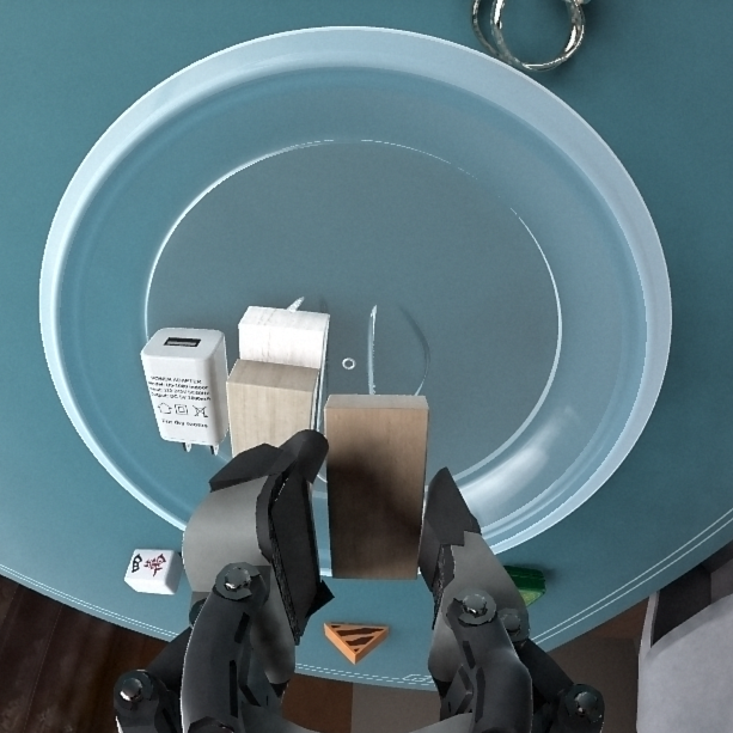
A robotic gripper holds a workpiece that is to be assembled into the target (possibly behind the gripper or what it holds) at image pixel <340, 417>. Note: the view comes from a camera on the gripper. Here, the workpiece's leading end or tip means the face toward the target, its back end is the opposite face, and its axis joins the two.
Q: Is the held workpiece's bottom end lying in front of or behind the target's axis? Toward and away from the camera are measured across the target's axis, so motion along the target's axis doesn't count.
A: behind

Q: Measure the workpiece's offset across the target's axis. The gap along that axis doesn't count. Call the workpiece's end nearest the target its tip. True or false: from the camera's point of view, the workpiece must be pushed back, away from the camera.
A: False

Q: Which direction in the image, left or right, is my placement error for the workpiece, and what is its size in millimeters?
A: Right, 13.5 mm

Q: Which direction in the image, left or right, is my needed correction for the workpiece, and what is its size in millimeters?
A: Left, 13.5 mm

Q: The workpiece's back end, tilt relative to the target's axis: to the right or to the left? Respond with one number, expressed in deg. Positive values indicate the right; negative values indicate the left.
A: -1

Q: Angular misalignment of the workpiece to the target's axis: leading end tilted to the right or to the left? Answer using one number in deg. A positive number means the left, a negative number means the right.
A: -1

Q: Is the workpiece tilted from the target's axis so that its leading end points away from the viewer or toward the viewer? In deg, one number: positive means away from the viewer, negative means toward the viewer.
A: 22
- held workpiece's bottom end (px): [376, 482]
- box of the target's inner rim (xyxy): [57, 66, 649, 572]
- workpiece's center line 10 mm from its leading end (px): [375, 497]
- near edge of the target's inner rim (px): [362, 64]
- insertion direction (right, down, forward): [0.03, -0.72, 0.69]
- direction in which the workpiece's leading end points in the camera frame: [0.02, -0.41, 0.91]
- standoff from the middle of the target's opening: 16.0 mm
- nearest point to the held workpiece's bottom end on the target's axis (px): [335, 451]
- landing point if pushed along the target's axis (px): [377, 448]
